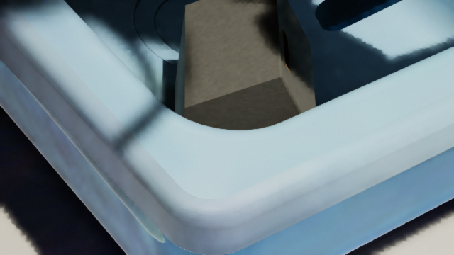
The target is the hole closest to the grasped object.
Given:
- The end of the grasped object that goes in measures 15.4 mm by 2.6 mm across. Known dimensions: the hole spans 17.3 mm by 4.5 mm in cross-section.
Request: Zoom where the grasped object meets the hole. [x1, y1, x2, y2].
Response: [230, 0, 370, 140]
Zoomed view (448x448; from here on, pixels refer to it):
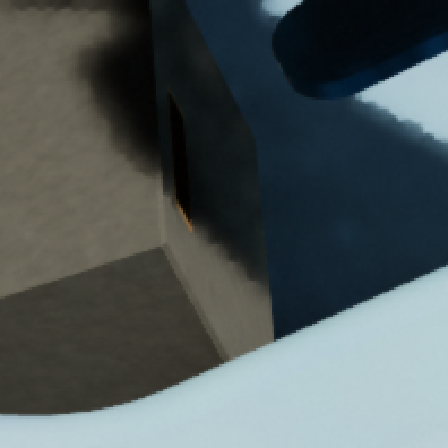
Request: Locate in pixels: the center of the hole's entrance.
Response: (179, 157)
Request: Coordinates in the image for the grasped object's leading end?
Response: (280, 68)
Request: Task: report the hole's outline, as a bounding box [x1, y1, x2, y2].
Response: [168, 88, 191, 228]
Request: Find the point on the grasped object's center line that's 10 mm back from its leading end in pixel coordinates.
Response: (368, 27)
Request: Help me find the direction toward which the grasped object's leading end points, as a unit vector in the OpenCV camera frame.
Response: [-0.90, 0.43, 0.04]
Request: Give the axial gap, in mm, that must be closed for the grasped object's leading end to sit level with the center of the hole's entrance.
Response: 12.9 mm
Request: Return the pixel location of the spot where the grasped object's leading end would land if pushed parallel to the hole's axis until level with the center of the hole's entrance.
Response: (164, 107)
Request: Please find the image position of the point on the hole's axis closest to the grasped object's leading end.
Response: (296, 119)
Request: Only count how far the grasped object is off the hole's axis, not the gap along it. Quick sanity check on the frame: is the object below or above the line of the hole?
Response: Above
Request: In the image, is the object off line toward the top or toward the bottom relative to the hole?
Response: Toward the top
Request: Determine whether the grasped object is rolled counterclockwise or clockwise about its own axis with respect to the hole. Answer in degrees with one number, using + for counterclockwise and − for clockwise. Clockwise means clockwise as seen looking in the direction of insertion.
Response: -1
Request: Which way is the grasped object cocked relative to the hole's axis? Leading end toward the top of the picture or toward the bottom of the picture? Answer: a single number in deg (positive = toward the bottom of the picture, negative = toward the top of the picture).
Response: +7
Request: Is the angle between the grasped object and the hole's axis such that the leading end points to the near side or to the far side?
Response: Near side
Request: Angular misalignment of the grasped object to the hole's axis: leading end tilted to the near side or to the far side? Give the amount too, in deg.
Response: Near side, 13°
